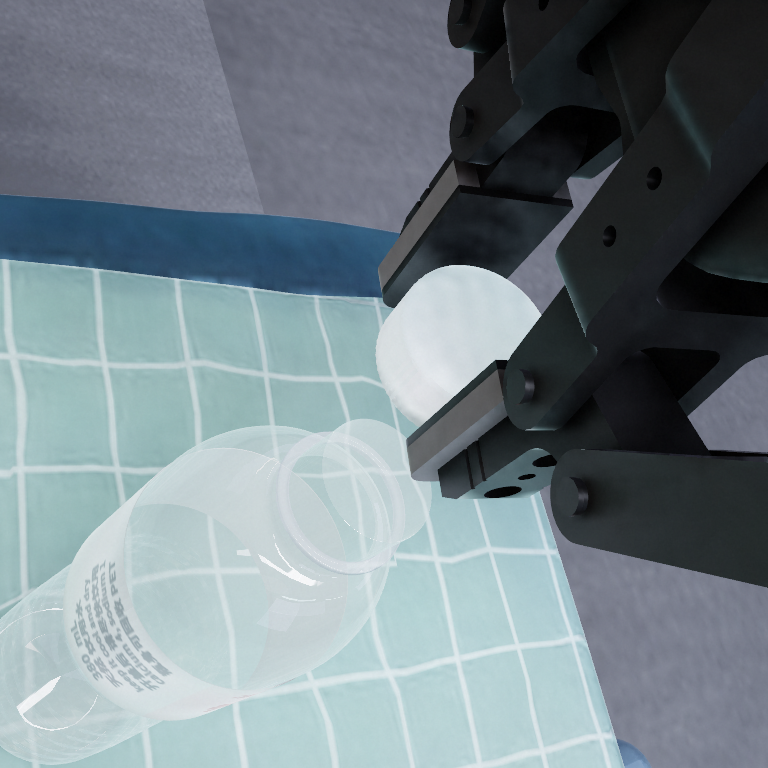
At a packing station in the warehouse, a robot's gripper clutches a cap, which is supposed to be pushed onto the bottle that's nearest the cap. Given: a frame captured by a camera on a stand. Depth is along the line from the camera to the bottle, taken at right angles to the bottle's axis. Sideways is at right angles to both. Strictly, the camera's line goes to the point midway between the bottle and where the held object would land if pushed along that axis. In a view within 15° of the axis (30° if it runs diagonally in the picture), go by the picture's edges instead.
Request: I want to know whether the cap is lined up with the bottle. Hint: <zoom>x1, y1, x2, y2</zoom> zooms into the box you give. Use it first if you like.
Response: <zoom>180, 170, 590, 580</zoom>
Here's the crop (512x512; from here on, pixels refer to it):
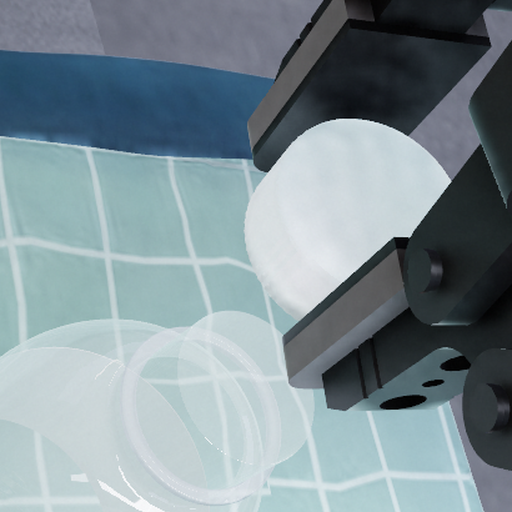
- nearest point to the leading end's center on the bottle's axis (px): (334, 332)
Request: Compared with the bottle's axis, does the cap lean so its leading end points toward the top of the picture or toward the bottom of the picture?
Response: down
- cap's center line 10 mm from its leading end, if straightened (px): (378, 218)
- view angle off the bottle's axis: 40 deg
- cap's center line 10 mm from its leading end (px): (365, 216)
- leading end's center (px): (337, 247)
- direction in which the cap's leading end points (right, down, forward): [-0.36, 0.43, 0.83]
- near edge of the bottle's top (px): (194, 423)
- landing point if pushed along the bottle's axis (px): (254, 305)
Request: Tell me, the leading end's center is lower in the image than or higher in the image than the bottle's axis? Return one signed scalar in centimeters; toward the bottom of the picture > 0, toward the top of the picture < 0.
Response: -1.03
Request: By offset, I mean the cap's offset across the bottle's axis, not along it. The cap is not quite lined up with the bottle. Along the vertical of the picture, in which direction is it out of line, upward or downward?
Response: Upward
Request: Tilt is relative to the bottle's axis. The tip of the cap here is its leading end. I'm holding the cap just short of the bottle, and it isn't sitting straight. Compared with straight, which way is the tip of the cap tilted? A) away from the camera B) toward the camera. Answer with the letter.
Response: A
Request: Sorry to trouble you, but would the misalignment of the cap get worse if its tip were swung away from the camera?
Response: Yes
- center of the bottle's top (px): (248, 385)
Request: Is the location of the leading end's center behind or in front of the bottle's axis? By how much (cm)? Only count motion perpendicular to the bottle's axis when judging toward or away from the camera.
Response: behind, 1.08 cm
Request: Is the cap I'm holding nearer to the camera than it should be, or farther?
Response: It's farther than it should be.
